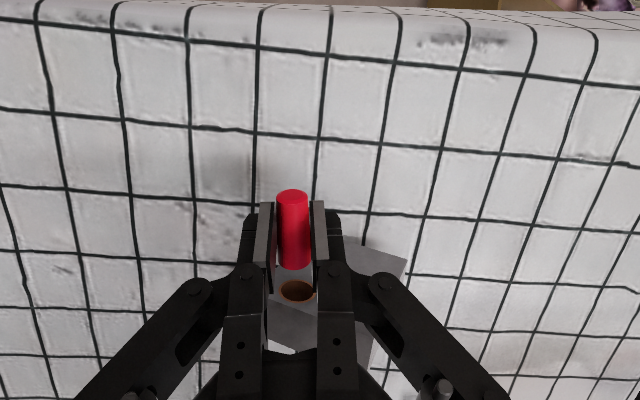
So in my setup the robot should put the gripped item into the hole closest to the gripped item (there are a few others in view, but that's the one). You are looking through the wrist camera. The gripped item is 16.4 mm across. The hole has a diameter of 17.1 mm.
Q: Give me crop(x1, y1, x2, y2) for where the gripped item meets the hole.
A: crop(170, 140, 390, 360)
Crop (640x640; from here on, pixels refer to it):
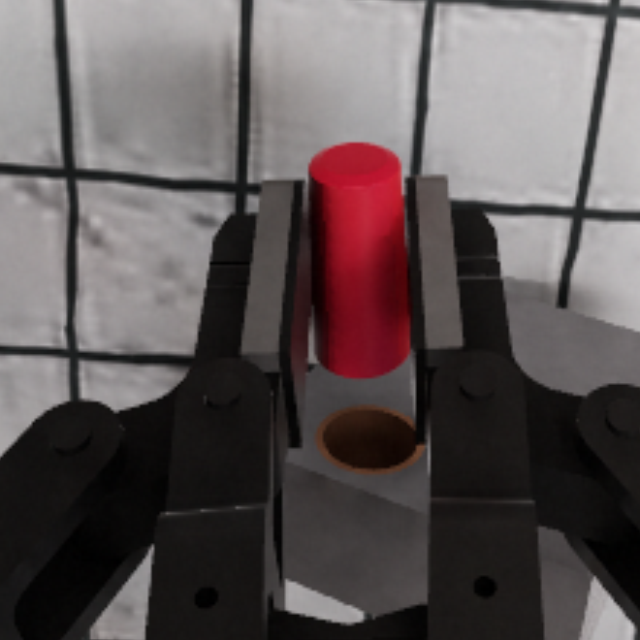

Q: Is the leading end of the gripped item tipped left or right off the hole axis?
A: right

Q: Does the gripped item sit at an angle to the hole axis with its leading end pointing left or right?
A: right

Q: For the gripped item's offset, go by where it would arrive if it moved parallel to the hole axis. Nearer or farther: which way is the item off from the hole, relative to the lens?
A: Nearer

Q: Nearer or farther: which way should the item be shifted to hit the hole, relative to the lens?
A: Farther

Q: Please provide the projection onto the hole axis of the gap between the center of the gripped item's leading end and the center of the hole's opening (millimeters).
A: 23.0

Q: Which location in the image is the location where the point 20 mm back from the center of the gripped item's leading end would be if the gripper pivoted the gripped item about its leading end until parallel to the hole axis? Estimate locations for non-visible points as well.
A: [370, 243]

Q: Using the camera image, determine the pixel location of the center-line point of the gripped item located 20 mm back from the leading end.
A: [358, 250]

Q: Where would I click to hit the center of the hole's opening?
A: [370, 438]

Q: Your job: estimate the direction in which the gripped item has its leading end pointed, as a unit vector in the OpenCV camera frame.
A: [0.00, 0.86, 0.52]

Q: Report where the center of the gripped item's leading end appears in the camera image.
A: [362, 348]

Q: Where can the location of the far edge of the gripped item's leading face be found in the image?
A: [364, 317]

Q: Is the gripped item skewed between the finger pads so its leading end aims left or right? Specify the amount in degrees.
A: 0°

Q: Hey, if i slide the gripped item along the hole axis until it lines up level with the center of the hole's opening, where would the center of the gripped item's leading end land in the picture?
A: [353, 457]

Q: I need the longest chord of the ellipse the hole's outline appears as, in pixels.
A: 95

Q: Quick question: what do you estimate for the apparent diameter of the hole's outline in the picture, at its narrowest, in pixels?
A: 60

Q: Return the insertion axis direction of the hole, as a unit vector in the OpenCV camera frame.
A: [-0.10, 0.90, 0.42]

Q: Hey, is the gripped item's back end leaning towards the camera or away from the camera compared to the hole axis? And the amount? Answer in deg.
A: 6° towards

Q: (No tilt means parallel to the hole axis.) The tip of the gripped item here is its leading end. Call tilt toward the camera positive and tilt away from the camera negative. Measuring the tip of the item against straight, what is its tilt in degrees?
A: -6°
